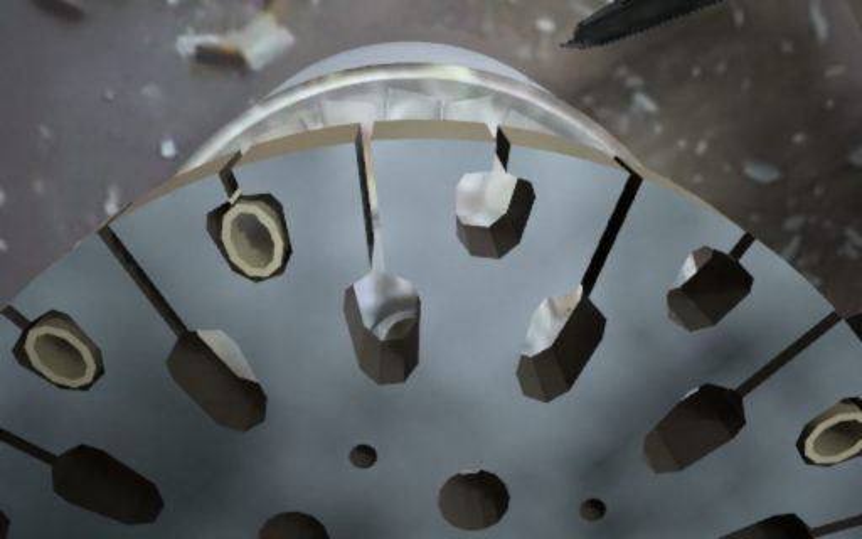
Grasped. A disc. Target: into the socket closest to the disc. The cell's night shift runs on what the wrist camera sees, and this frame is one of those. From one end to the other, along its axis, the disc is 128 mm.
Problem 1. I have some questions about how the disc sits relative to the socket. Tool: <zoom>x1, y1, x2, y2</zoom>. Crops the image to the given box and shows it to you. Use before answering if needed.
<zoom>300, 240, 580, 520</zoom>
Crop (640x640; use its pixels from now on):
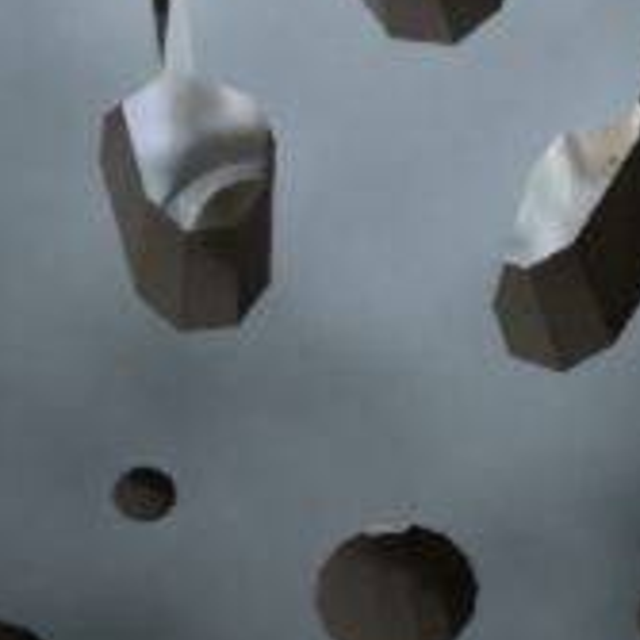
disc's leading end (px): (257, 239)
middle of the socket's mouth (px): (259, 276)
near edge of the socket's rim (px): (256, 157)
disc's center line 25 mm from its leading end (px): (261, 359)
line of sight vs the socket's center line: 24°
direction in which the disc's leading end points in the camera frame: [-0.03, -0.33, 0.94]
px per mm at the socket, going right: 10.0
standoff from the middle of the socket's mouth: 2.6 mm
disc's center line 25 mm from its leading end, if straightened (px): (260, 354)
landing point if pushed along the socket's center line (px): (257, 228)
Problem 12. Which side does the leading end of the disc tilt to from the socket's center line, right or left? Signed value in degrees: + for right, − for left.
0
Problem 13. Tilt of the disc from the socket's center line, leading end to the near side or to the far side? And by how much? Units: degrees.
1° to the near side
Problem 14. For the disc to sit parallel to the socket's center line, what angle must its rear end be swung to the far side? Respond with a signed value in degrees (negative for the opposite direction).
-1
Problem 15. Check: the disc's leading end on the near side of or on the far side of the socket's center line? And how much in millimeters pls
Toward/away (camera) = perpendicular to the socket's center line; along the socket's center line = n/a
5.1 mm to the near side
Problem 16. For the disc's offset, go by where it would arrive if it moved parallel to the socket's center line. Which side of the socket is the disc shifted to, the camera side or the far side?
The camera side, 5.1 mm.
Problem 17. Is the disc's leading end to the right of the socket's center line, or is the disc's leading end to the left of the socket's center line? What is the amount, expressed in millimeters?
0.1 mm left
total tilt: 1°
